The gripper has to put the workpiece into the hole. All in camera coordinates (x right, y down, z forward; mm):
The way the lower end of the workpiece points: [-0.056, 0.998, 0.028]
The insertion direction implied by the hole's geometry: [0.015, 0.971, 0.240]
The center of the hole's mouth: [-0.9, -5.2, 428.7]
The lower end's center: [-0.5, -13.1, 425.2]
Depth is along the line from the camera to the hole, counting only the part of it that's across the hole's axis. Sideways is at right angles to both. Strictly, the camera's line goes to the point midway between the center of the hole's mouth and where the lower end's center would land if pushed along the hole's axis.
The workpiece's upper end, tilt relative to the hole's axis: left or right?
Right
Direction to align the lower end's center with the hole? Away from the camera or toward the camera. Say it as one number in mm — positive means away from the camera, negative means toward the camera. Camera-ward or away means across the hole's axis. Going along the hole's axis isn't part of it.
+1.6
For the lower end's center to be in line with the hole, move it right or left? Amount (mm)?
Left, 0.6 mm
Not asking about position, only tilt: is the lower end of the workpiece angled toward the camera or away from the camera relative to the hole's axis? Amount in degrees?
Toward, 12°
